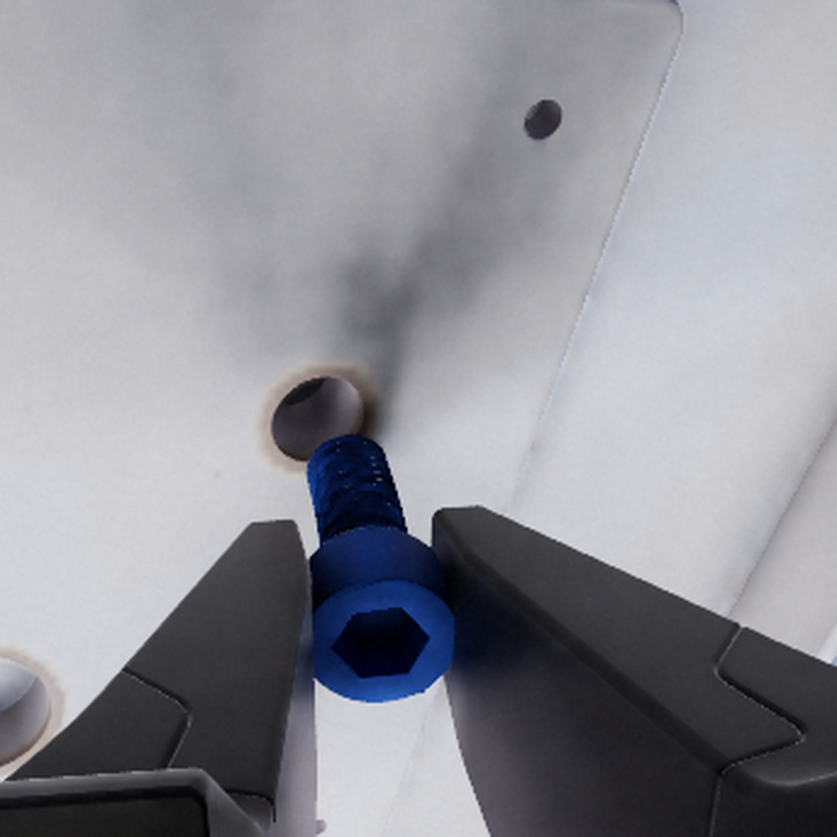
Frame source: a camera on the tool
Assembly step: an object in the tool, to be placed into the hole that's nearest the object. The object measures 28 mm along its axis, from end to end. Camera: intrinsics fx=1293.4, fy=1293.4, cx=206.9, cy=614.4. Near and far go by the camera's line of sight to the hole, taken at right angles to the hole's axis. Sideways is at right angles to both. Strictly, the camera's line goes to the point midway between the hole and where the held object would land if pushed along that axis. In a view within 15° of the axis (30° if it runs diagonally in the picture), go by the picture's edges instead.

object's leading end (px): [347, 468]
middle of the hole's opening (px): [317, 421]
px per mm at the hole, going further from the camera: 8.3
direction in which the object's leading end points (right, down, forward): [-0.01, -0.59, 0.81]
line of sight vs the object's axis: 30°
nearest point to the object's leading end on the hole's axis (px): [323, 433]
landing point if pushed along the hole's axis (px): [340, 455]
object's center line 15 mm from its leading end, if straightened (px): [399, 564]

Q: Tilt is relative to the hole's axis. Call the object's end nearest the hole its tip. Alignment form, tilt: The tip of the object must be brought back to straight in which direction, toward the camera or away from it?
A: The tip must be brought back 11° toward the camera.

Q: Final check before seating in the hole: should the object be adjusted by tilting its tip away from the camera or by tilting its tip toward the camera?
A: It should be adjusted by tilting its tip 11° toward the camera.

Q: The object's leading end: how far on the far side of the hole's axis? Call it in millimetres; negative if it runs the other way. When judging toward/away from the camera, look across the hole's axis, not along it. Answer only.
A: 5

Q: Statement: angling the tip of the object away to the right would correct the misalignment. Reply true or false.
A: false

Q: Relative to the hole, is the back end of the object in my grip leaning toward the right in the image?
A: No
